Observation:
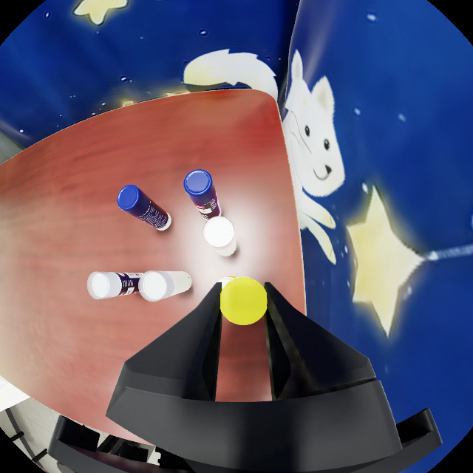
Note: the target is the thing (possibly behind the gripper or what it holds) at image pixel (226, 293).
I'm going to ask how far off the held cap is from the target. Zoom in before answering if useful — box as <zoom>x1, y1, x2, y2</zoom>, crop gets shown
<zoom>160, 240, 270, 350</zoom>
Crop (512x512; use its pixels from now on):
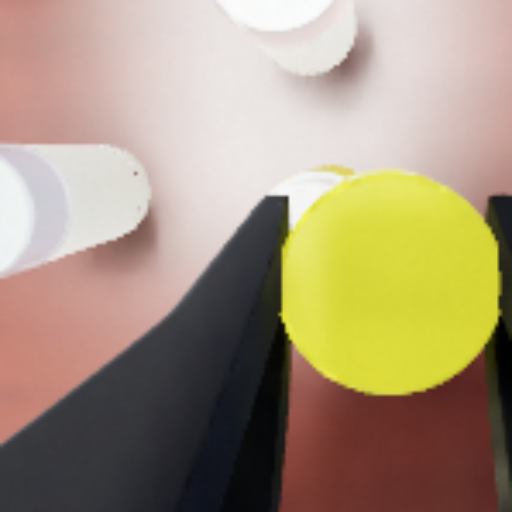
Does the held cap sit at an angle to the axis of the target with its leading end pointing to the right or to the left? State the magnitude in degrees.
0 deg
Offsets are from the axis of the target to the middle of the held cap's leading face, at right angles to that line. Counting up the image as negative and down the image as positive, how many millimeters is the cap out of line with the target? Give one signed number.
-1.7 mm
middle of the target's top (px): (312, 247)
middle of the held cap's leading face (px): (386, 260)
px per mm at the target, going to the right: 6.0
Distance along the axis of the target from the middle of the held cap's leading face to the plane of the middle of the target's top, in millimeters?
Can't tell exactly from nearly end-on: roughly 24 to 42 mm. A side view would help.
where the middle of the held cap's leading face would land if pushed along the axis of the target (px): (382, 238)
